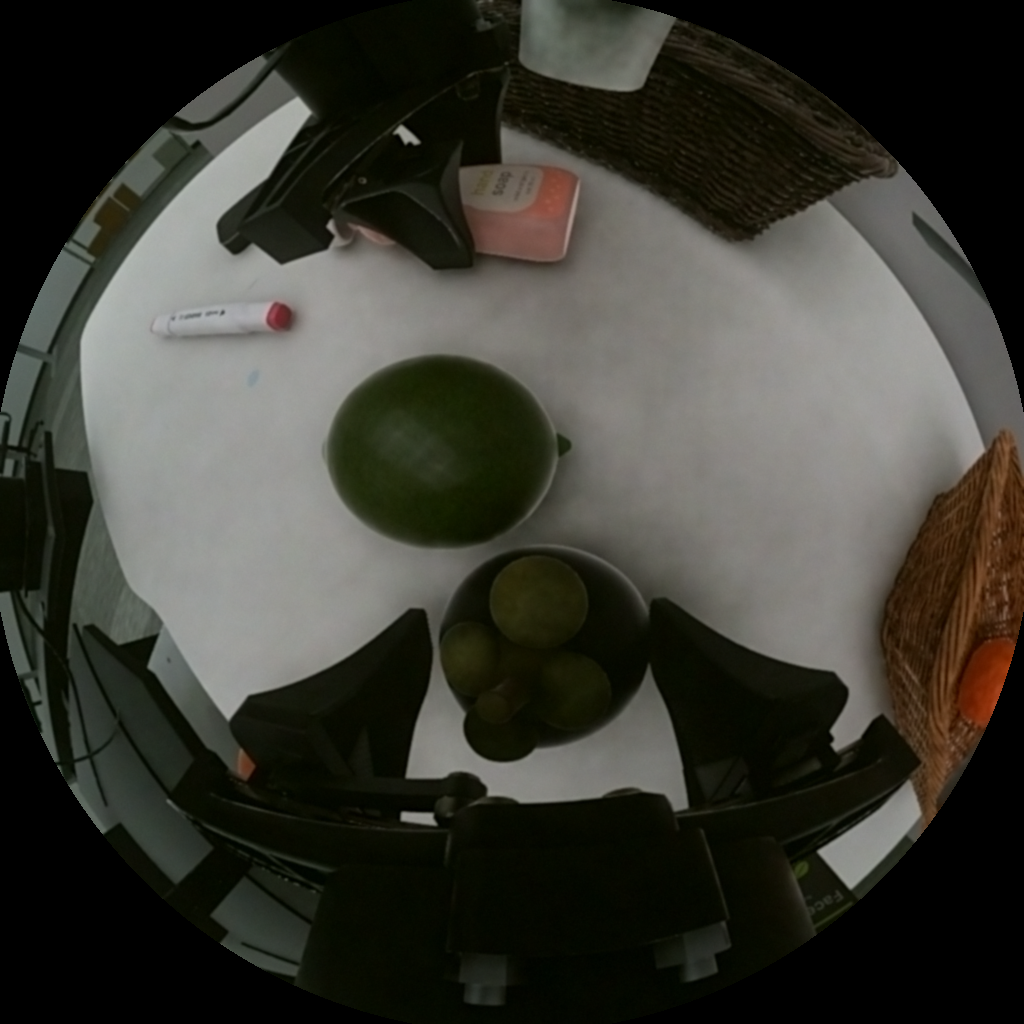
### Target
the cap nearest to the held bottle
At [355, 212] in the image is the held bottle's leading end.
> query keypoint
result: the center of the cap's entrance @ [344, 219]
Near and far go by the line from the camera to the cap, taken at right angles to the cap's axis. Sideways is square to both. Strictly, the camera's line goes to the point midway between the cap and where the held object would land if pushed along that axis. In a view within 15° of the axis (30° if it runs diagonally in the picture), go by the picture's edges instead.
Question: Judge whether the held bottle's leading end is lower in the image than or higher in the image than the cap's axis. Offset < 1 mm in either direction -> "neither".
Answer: Higher
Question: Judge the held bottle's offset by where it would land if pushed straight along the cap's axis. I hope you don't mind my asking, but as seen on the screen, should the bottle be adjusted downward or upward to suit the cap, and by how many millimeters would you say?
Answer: Downward, 2.2 mm
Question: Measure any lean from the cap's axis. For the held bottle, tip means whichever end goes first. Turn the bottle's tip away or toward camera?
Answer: toward
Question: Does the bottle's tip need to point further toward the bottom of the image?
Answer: Yes
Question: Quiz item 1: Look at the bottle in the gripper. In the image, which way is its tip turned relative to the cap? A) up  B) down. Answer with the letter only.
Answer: A
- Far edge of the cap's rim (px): [352, 217]
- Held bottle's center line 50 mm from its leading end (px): [444, 208]
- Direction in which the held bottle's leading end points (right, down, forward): [-0.97, -0.22, 0.05]
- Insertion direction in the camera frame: [-1.00, 0.03, 0.04]
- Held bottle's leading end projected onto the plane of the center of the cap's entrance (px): [343, 216]
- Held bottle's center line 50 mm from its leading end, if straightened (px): [449, 193]
